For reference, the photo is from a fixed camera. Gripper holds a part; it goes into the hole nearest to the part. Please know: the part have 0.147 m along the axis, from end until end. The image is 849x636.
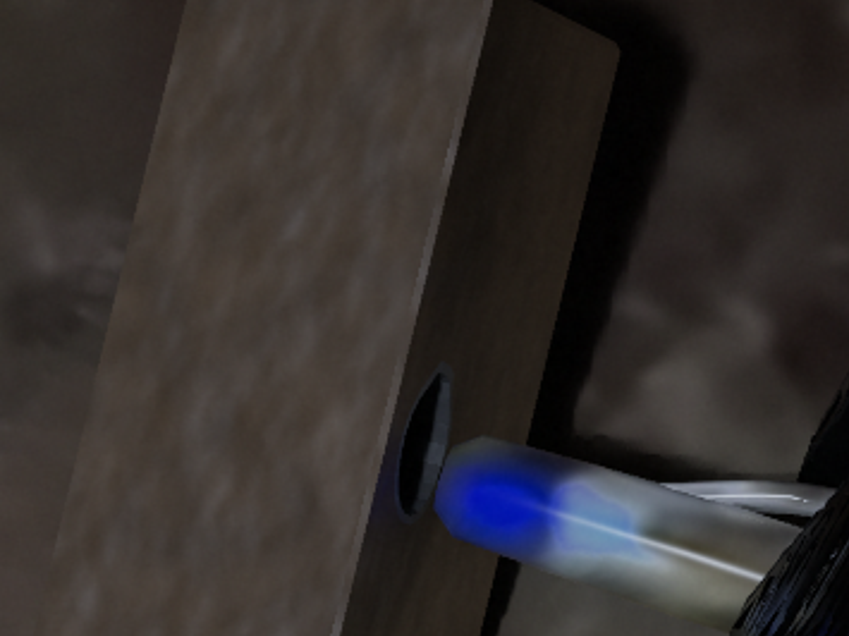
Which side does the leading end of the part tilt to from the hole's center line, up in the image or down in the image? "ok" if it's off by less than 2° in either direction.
up

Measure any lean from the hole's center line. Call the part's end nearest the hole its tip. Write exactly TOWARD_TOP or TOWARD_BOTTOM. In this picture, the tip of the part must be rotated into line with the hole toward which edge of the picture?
TOWARD_BOTTOM

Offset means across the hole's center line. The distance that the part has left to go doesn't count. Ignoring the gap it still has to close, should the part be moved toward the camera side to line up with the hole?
Yes

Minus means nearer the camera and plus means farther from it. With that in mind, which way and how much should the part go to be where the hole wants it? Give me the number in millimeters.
-2 mm

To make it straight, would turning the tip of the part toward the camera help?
No

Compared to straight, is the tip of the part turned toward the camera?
Yes
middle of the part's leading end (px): (443, 477)
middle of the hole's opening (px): (423, 449)
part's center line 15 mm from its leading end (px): (636, 540)
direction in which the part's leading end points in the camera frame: [-0.93, -0.31, 0.18]
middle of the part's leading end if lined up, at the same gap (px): (443, 454)
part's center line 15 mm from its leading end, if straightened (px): (636, 523)
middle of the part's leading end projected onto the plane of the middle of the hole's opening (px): (424, 473)
